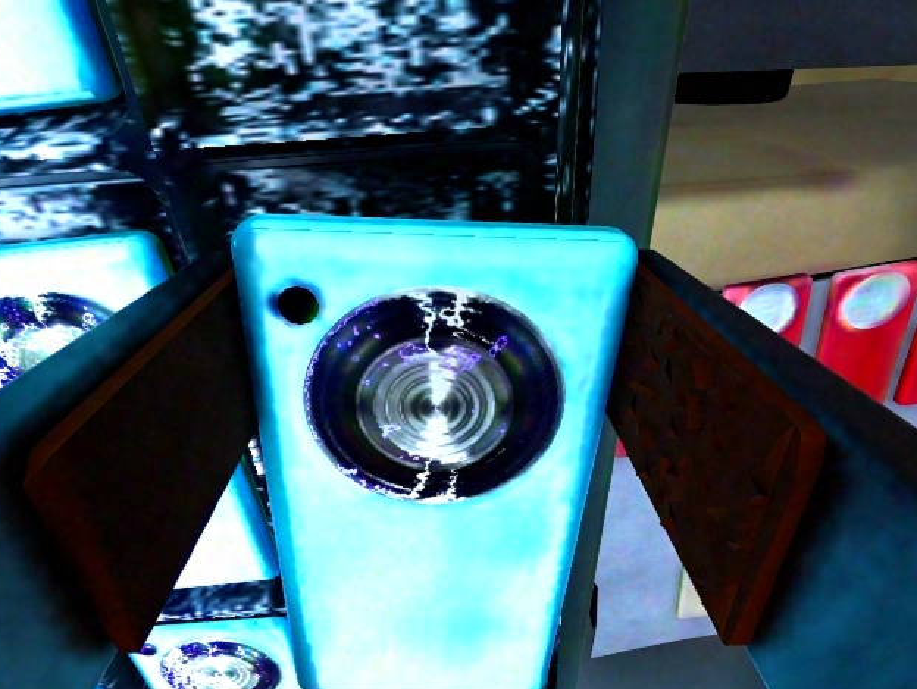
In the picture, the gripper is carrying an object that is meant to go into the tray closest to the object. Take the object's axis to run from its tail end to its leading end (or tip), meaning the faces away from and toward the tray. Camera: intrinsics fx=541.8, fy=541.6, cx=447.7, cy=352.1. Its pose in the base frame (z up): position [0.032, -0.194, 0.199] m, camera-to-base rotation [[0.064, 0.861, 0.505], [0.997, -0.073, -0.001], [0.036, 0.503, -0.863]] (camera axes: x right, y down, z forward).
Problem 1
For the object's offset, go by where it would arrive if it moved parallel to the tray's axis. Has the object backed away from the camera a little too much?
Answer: No
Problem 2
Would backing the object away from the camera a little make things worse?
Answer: No
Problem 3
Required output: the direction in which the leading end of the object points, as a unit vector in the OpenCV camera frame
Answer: [-0.02, -0.48, 0.88]
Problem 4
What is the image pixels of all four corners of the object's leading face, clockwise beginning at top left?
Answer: [237, 210], [632, 225], [540, 669], [302, 668]
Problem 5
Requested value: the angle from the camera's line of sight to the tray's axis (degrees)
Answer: 38
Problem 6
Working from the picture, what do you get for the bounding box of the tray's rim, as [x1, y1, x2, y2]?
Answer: [166, 135, 549, 606]
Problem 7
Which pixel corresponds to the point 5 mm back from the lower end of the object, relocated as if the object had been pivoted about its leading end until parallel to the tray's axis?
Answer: [428, 520]
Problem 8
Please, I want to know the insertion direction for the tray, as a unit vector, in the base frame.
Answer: [0.00, 0.00, -1.00]
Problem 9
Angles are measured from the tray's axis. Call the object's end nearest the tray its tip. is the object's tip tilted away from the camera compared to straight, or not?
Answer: yes
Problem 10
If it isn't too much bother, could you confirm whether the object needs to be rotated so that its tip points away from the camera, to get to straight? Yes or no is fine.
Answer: No
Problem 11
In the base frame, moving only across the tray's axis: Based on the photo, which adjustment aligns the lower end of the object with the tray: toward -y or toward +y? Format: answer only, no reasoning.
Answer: -y
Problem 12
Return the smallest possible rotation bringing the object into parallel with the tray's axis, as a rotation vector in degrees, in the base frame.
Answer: [-1, 2, 0]
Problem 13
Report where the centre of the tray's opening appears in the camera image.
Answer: [397, 429]
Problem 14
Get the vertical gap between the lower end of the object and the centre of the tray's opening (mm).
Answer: 28.2
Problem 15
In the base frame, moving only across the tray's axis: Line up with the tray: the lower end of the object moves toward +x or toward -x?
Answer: +x
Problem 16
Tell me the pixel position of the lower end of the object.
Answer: [428, 499]
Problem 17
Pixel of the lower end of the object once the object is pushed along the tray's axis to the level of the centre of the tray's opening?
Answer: [427, 409]
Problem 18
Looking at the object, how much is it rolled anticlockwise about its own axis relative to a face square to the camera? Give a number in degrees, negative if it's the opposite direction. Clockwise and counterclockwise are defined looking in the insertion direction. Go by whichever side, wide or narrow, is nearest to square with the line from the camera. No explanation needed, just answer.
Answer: -1
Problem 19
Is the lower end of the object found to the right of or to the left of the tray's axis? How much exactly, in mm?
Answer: 7.1 mm right
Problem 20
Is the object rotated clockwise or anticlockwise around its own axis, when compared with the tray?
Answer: Clockwise
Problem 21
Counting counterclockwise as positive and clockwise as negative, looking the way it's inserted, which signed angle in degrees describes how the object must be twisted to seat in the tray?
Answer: 6°
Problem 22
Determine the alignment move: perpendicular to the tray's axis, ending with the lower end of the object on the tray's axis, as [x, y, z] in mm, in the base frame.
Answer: [5.0, -7.7, 0.0]
